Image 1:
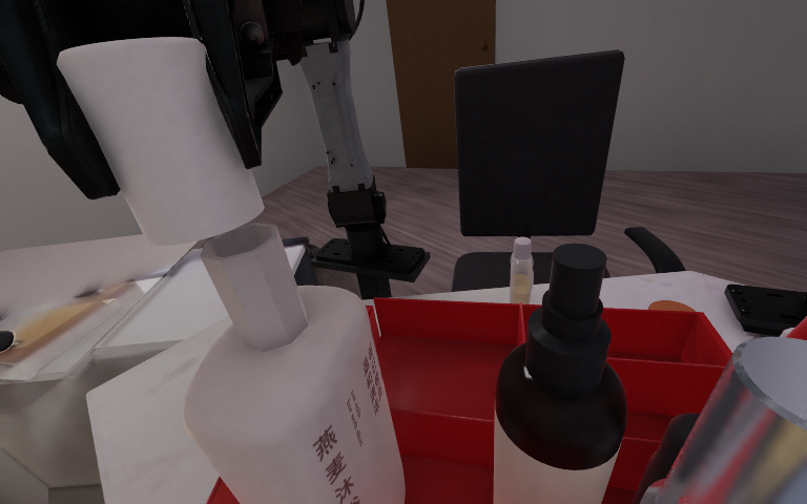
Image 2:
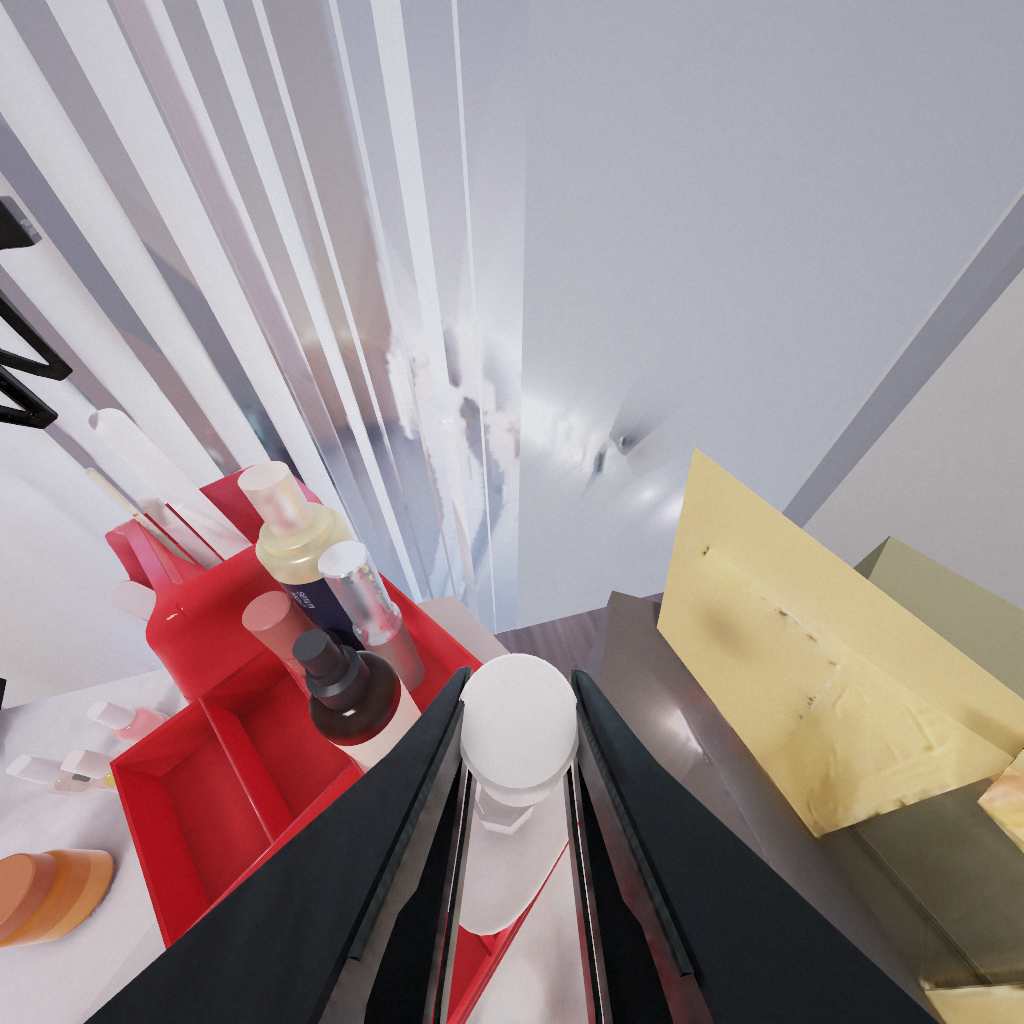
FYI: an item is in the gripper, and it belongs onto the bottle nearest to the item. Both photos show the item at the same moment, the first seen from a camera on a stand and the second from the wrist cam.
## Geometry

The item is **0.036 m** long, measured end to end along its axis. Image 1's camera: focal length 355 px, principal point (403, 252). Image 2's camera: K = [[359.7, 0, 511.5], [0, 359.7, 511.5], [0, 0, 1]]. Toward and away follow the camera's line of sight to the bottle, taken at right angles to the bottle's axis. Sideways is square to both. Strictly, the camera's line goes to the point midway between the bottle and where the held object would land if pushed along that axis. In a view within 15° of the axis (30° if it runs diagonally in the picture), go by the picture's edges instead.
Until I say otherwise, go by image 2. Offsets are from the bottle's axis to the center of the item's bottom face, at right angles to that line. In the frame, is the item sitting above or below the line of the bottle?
Above

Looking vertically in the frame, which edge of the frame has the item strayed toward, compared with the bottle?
The top edge

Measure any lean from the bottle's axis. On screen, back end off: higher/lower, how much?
Lower, 4°

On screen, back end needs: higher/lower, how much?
Higher, 4°

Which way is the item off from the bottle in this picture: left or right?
right
